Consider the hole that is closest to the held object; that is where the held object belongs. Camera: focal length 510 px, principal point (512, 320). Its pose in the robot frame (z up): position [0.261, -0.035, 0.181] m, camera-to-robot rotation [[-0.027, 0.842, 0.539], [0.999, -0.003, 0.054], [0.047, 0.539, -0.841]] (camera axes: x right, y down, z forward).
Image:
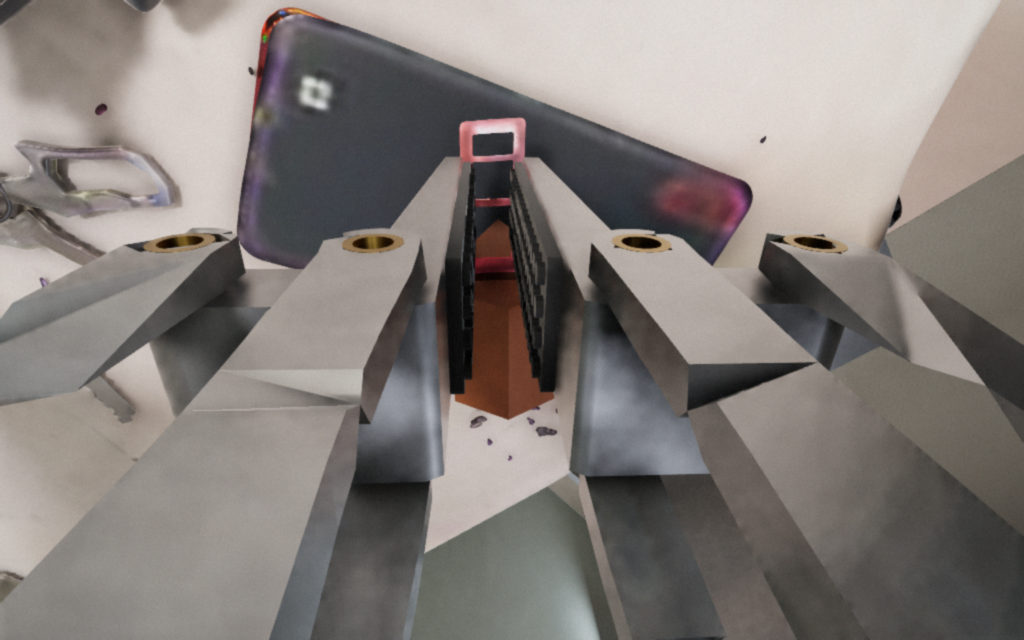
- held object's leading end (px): (491, 273)
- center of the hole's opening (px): (504, 275)
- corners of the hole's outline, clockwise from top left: (467, 272), (541, 270), (543, 279), (467, 281)
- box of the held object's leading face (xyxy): [461, 271, 520, 274]
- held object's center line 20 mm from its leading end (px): (489, 199)
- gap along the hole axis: 2.0 mm
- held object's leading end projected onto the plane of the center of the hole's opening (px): (491, 279)

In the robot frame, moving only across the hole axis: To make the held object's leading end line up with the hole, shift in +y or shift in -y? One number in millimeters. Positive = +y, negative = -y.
3.8

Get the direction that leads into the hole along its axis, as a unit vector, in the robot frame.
[1.00, 0.02, 0.00]

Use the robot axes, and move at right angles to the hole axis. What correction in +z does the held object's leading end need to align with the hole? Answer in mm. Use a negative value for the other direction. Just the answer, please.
-2.1

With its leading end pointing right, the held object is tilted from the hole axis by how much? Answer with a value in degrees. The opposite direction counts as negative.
0

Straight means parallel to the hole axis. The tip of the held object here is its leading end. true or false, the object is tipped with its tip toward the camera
true

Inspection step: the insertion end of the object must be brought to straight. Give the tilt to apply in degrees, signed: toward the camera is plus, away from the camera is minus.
-9°

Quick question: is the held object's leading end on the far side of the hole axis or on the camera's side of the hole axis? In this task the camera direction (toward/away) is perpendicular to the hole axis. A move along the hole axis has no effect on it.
camera's side

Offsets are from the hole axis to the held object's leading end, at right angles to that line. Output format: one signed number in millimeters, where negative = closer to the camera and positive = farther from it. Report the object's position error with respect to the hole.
-2.2
